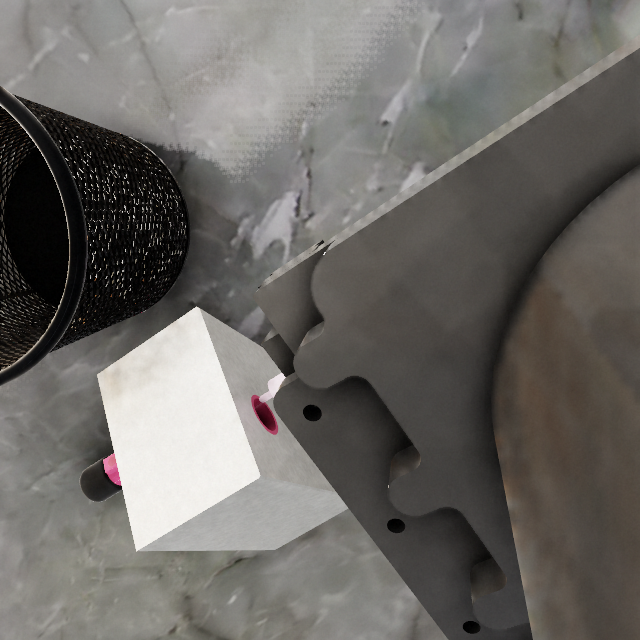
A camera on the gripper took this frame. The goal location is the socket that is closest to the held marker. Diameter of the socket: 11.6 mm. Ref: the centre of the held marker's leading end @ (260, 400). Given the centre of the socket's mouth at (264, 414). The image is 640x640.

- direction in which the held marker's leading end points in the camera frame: [-0.82, 0.51, 0.27]
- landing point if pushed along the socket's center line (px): (256, 402)
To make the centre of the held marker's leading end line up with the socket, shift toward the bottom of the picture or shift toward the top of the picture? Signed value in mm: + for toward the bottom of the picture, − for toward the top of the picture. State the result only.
4.5
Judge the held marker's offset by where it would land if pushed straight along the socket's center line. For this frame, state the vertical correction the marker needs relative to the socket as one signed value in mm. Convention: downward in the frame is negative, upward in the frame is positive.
-4.5 mm
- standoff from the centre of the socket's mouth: 1.2 mm
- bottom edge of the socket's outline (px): (274, 430)
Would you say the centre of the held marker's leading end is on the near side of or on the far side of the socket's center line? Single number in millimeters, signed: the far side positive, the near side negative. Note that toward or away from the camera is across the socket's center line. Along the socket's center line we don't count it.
-0.5
